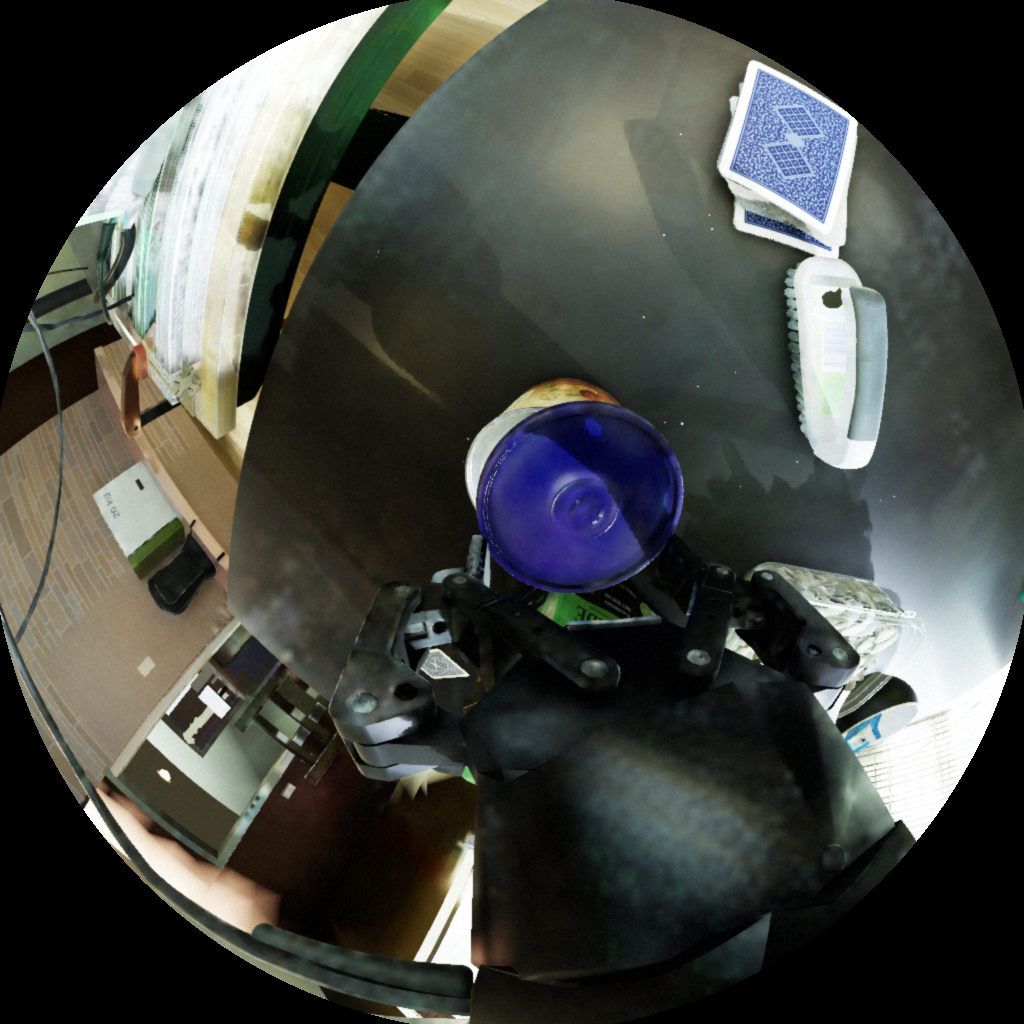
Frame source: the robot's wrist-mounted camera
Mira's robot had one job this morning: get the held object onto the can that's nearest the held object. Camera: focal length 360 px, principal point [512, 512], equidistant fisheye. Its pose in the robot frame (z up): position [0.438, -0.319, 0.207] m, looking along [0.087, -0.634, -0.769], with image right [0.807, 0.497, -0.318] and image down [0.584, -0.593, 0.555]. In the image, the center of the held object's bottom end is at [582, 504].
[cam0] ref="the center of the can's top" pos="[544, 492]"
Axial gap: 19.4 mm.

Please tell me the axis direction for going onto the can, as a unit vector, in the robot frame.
[0.00, 0.00, -1.00]
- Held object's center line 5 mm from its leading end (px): [584, 510]
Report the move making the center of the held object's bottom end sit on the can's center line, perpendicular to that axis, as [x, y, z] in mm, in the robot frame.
[-12.9, -19.3, 0.0]
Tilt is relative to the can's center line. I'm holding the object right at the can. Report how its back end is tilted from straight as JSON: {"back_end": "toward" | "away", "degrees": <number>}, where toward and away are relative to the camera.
{"back_end": "toward", "degrees": 11.6}
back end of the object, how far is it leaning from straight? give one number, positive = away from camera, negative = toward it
-11.6°
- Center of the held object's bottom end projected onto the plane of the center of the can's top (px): [588, 482]
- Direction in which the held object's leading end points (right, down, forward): [-0.01, -0.48, 0.88]
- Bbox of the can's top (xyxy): [464, 408, 632, 558]
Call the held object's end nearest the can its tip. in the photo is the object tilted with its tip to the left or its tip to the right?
left
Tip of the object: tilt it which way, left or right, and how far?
16.9° to the right
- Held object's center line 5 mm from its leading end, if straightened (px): [580, 511]
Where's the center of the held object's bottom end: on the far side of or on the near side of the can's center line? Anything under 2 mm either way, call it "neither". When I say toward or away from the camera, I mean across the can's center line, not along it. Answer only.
Near side
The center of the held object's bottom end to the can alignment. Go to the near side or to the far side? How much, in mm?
14.4 mm to the far side
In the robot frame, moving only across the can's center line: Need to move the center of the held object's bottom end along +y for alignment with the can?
No
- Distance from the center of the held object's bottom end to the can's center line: 23.2 mm
